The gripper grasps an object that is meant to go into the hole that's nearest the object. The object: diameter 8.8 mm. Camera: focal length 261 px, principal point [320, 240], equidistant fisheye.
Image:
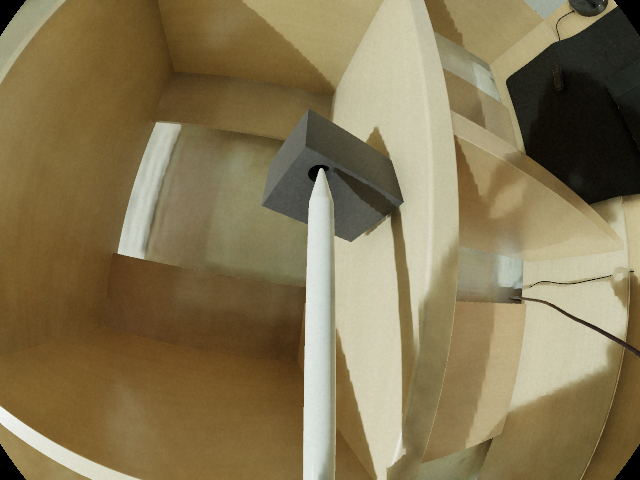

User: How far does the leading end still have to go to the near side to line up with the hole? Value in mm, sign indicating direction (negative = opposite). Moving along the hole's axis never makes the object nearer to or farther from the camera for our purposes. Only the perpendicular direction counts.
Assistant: -7

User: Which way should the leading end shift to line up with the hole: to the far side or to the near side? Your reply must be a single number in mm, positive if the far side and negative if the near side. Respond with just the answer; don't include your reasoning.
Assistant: 7

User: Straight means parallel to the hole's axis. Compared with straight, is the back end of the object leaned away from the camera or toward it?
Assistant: Away from the camera

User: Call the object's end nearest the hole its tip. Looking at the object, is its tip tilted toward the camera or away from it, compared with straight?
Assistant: toward

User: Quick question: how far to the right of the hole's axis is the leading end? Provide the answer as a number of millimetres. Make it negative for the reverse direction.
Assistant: 1
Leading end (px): [321, 169]
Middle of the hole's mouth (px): [320, 174]
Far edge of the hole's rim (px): [320, 183]
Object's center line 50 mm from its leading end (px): [320, 293]
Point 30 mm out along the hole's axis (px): [320, 229]
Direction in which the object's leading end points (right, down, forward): [0.01, -0.89, 0.46]
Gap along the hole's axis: 5 mm
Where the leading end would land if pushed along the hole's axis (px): [321, 160]
